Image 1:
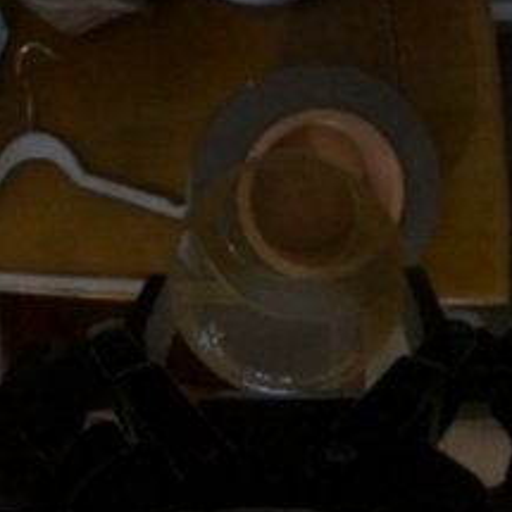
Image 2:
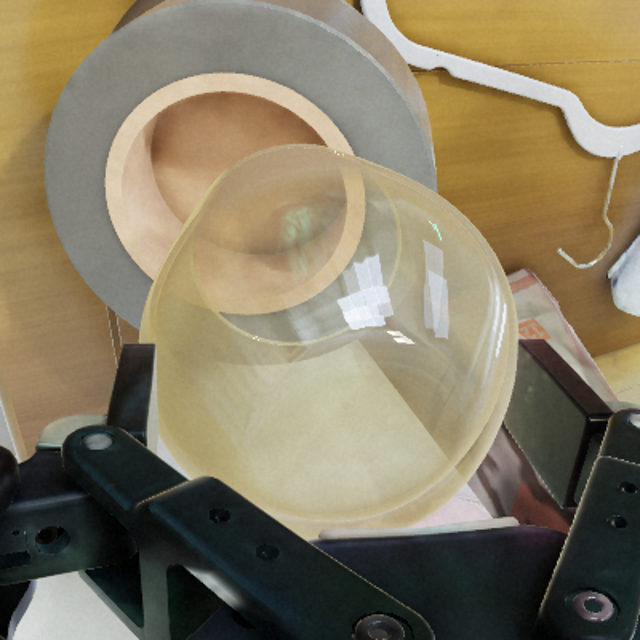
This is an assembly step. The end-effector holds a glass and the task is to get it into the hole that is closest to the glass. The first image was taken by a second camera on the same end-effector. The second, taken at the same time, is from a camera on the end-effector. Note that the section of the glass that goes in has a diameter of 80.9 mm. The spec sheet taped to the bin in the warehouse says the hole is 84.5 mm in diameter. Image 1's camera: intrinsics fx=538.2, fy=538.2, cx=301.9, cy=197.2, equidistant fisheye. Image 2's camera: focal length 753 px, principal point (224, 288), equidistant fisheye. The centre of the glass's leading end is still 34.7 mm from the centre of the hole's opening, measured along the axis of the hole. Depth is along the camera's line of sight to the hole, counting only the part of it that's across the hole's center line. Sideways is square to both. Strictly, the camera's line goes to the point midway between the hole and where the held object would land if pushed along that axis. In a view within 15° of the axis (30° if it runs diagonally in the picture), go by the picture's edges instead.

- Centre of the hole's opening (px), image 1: (323, 196)
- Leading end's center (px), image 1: (288, 216)
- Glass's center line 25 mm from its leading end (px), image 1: (288, 235)
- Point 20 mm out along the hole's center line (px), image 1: (334, 201)
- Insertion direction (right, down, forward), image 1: [-0.24, -0.14, 0.96]
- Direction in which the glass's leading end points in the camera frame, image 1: [-0.01, -0.30, 0.95]
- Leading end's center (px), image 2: (296, 248)
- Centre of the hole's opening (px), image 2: (231, 202)
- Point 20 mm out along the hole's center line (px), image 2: (219, 226)
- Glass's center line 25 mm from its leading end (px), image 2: (306, 279)
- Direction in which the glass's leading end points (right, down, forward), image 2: [-0.03, -0.40, 0.92]
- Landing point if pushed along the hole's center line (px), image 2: (308, 203)
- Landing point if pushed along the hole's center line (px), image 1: (274, 205)
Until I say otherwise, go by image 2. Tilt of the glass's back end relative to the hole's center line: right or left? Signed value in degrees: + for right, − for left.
11
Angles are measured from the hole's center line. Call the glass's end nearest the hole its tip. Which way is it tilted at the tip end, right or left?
left
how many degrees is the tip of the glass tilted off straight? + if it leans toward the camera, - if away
-12°
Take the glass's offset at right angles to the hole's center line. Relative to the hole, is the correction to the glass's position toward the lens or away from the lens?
Away from the lens
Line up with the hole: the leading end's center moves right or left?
Left
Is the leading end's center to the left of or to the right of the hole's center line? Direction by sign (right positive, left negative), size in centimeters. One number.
2.6
